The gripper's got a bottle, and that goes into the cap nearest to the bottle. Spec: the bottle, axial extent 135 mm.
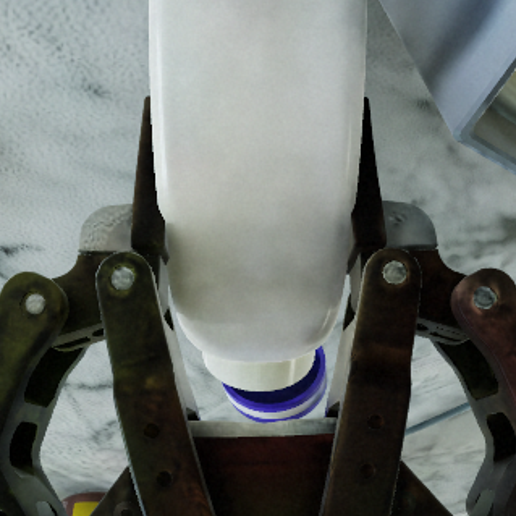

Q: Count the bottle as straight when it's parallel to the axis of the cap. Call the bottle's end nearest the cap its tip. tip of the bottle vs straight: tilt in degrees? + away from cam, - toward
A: -10°
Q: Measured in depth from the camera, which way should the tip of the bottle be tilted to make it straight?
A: Away from the camera
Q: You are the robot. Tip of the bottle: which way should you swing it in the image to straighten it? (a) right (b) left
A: a
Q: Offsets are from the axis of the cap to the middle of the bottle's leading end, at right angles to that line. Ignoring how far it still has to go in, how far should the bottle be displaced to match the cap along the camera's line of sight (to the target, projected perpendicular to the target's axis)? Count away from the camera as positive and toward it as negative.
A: +15.9 mm
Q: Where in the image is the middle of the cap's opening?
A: x=271, y=363
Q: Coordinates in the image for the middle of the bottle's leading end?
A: x=258, y=351
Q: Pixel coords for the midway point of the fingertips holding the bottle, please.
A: x=255, y=111
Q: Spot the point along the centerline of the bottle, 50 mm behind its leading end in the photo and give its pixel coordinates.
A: x=257, y=213
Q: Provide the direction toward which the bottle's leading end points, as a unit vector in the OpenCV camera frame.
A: [-0.04, 0.91, 0.41]
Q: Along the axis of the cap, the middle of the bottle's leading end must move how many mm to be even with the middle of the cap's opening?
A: 31.0 mm
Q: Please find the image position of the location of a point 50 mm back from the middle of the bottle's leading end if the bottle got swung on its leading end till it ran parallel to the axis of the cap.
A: x=225, y=238
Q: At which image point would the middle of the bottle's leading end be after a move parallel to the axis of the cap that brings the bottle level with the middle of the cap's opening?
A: x=273, y=400
